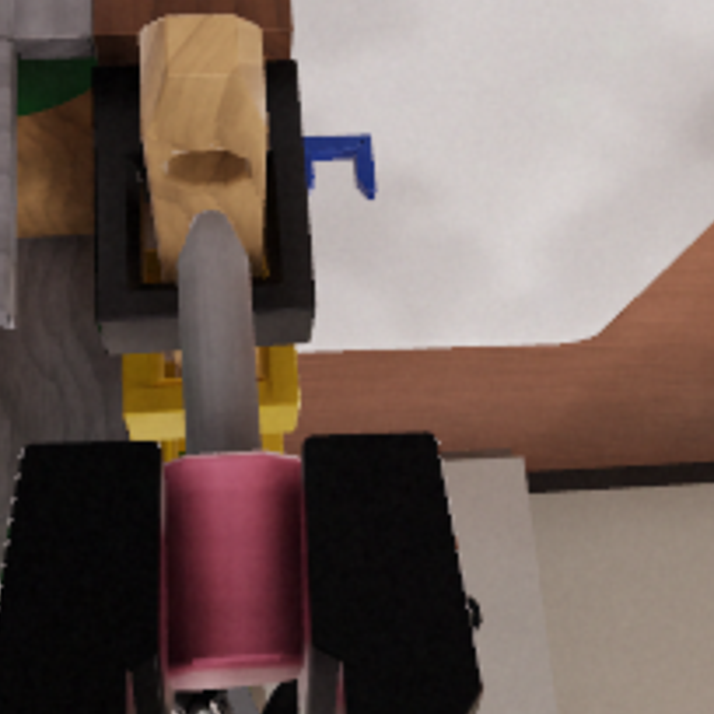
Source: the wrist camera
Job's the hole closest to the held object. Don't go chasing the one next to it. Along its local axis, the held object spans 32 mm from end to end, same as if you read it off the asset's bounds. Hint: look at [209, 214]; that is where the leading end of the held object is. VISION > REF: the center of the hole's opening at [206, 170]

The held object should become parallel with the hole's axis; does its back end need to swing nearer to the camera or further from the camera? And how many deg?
1° further
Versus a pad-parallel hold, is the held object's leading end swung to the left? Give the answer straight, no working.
Yes
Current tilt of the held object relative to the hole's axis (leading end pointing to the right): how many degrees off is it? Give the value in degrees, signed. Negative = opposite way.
0
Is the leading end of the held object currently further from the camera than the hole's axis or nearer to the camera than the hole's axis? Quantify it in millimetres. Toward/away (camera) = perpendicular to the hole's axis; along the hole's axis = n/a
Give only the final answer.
4 mm nearer
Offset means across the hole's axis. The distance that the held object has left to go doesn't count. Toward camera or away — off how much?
4 mm toward the camera.
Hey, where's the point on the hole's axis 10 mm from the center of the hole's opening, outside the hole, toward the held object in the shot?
[212, 293]
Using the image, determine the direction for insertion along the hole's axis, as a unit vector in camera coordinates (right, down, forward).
[-0.09, -0.93, 0.37]
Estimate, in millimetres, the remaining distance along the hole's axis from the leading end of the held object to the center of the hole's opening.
5 mm
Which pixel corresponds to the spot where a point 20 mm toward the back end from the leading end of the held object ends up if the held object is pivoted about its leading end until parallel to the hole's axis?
[223, 490]
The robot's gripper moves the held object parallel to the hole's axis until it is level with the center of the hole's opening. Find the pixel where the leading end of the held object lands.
[206, 146]
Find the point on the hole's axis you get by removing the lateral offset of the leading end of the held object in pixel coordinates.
[209, 235]
